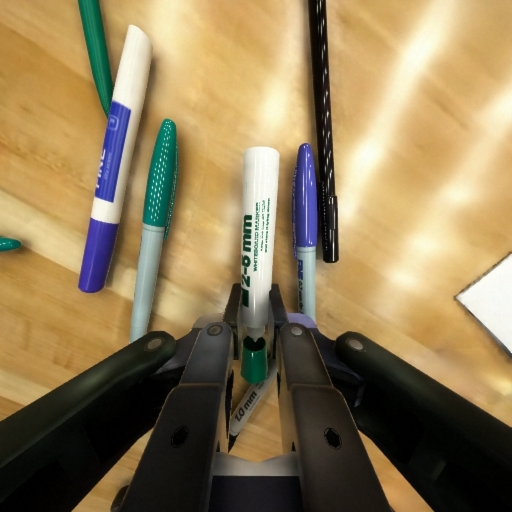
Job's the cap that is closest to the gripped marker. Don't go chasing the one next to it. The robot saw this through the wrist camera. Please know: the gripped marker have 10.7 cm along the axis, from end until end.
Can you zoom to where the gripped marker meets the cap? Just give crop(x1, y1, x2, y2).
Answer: crop(200, 270, 310, 380)
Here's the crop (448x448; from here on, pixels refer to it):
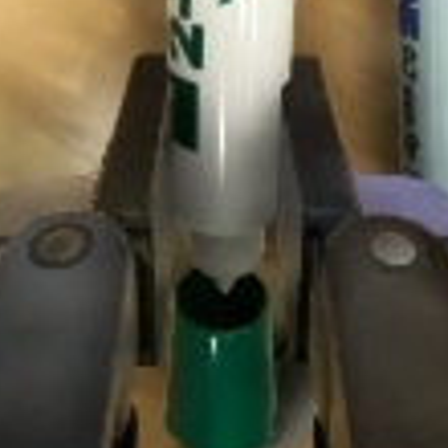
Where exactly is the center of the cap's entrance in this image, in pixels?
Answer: (221,296)
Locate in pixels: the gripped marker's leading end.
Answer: (224,290)
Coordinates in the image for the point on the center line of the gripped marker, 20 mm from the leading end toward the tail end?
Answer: (228,176)
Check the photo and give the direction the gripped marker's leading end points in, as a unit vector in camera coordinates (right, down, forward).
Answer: [-0.03, 0.97, 0.23]
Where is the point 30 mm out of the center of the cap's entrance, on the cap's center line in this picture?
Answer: (226,125)
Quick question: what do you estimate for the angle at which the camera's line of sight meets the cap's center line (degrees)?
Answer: 49
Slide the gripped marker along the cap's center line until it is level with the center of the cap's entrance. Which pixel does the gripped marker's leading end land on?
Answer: (224,304)
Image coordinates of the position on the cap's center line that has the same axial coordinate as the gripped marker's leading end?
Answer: (222,282)
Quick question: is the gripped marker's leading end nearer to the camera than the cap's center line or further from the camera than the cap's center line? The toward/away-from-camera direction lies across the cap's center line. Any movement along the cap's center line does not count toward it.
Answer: Nearer
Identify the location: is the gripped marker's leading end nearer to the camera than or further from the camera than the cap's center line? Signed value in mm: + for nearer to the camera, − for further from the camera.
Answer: +2
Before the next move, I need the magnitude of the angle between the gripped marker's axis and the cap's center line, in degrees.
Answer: 1
